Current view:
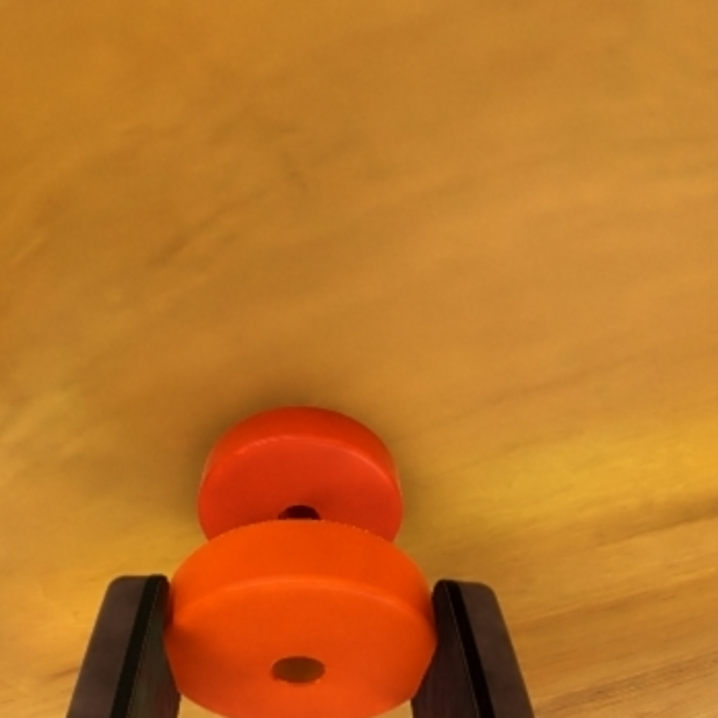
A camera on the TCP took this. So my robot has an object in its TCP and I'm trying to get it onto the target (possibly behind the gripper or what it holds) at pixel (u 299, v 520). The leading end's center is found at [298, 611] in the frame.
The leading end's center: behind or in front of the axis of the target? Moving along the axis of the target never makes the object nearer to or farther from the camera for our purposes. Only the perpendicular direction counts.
in front

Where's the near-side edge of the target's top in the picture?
[302, 435]

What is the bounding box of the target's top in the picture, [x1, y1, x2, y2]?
[196, 437, 403, 585]

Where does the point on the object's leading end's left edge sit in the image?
[168, 610]

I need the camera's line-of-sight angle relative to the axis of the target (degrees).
44.3 deg

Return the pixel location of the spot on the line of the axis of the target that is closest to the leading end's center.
[295, 638]

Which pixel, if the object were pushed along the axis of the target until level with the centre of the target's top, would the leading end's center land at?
[302, 492]
